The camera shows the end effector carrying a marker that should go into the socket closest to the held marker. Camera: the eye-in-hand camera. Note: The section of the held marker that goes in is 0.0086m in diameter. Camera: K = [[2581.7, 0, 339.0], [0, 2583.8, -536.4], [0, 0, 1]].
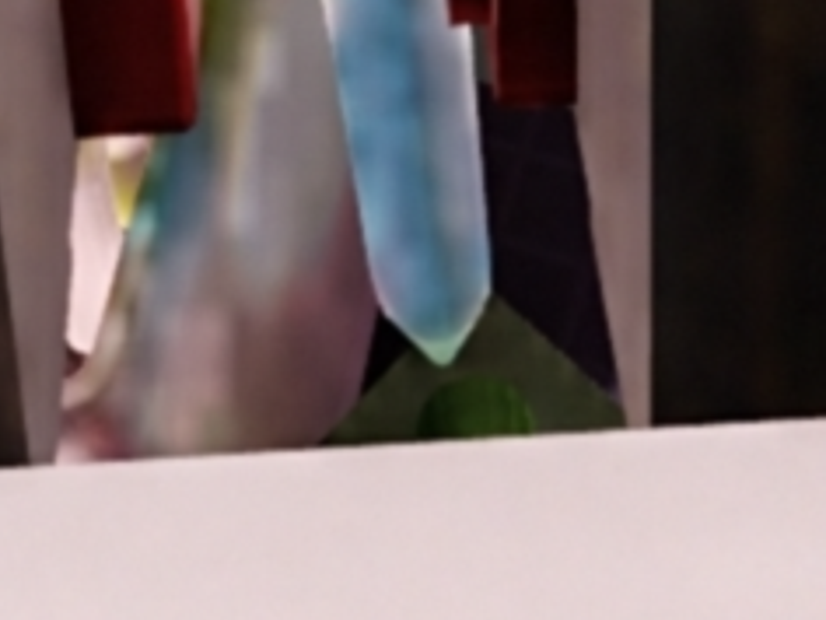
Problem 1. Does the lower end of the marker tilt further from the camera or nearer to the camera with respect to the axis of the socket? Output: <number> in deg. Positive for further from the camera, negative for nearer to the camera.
-1
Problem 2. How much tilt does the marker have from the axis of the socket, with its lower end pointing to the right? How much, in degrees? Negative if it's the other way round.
-1
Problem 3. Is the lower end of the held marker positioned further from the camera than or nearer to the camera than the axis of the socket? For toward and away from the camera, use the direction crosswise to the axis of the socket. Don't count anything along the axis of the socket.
Further
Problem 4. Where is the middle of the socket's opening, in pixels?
[475, 436]
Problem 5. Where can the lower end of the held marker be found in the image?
[442, 354]
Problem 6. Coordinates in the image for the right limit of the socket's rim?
[536, 427]
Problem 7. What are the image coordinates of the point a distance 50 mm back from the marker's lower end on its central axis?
[402, 50]
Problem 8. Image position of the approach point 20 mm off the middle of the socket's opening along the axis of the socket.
[463, 342]
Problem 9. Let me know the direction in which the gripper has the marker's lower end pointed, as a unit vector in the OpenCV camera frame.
[0.08, 0.65, 0.76]
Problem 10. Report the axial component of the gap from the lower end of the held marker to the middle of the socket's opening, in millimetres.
7 mm
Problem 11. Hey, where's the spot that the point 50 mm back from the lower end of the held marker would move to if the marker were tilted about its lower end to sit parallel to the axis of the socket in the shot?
[397, 66]
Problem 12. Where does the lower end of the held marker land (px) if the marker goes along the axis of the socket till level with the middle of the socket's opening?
[447, 387]
